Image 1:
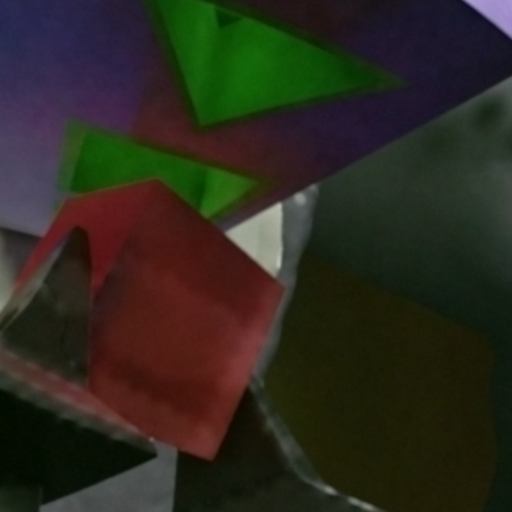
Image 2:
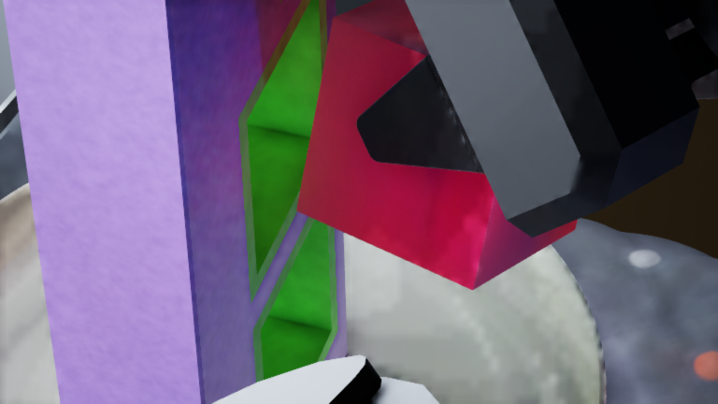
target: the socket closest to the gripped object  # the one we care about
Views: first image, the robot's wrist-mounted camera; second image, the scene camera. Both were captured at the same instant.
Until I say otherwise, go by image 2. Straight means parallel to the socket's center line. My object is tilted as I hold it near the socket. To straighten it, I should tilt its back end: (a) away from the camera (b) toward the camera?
a
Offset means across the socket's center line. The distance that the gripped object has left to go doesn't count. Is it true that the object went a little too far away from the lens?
No
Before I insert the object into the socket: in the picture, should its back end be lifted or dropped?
Lifted
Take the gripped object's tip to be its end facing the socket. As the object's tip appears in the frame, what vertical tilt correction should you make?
Tip tilted down
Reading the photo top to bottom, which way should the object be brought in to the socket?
Toward the bottom
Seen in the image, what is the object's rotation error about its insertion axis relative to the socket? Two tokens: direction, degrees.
clockwise 22
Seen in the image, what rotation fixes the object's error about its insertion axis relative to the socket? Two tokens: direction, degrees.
anticlockwise 22
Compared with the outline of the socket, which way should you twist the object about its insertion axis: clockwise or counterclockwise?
Twist it counterclockwise.
